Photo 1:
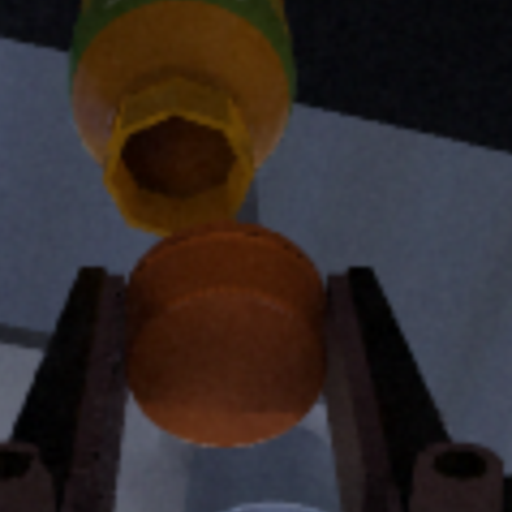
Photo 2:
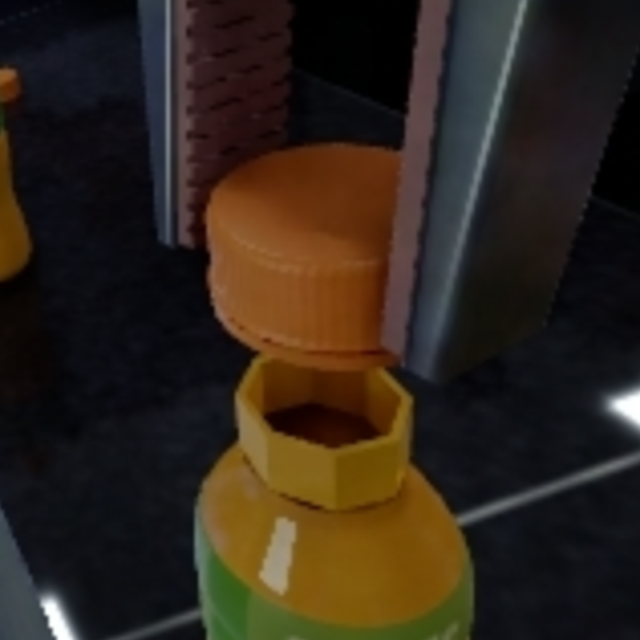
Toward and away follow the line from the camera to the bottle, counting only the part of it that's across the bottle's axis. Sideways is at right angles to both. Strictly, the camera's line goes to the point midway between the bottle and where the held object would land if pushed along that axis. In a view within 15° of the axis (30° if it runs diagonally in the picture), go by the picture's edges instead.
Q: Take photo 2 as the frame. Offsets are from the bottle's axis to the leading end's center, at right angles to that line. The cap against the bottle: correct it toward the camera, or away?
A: away
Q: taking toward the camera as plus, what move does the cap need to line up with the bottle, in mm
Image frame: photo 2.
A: -10.2 mm
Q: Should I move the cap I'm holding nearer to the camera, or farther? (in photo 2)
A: I should move it farther.
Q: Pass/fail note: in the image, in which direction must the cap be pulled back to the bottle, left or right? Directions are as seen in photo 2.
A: Left
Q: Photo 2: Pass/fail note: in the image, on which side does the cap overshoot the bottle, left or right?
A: Right
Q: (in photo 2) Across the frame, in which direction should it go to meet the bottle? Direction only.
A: left
